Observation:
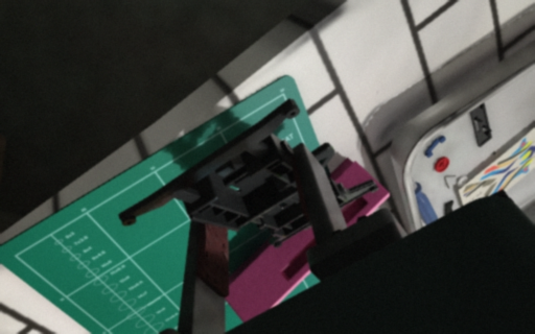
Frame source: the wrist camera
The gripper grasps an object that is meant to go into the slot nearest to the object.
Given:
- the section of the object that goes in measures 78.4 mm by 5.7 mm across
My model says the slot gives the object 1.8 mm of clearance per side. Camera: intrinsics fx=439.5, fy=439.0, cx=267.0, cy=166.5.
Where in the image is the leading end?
x=324, y=216
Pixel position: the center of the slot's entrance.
x=323, y=237
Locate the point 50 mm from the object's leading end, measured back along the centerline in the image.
x=295, y=202
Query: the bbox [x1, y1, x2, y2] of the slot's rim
[279, 193, 368, 281]
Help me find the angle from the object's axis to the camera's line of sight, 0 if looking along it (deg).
20 degrees
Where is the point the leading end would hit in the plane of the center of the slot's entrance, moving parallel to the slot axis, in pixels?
x=331, y=219
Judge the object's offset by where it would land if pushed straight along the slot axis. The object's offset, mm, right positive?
6.5 mm
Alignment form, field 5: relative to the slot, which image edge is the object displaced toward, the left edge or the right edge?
Right edge
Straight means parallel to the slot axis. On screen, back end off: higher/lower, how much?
Higher, 5°
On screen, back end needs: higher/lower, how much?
Lower, 5°
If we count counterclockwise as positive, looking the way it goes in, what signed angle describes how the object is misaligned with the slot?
-15°
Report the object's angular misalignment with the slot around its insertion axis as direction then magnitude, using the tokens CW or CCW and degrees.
CW 15
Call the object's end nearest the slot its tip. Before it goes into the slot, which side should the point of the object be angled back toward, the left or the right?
It should be angled back toward the left.
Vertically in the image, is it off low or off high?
High
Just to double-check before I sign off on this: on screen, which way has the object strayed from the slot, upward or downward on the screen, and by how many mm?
Upward, 13.1 mm
